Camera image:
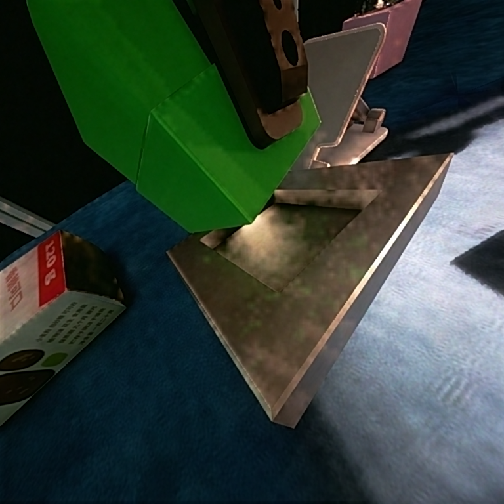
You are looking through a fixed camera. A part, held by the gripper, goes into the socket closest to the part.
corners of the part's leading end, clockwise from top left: (238, 173), (321, 123), (257, 225), (190, 233)
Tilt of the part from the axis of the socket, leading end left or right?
right
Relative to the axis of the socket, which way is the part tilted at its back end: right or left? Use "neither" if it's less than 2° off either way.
left
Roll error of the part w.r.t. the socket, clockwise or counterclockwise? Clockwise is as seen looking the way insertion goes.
counterclockwise
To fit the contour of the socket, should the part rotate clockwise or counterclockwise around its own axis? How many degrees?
10.3° clockwise
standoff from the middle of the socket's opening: 15.1 mm
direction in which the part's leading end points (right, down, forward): [0.61, 0.59, 0.53]
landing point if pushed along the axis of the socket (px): (253, 212)
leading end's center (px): (244, 188)
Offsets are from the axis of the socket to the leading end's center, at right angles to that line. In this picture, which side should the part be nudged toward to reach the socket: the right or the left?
It should be nudged toward the right.
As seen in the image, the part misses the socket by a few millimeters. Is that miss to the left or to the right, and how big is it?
To the left, 9.2 mm
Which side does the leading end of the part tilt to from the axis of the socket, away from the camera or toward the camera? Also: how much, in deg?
1.1° away
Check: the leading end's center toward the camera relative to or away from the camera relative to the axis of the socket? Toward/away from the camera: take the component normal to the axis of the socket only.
away
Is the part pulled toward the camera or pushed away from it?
pushed
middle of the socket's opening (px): (274, 219)
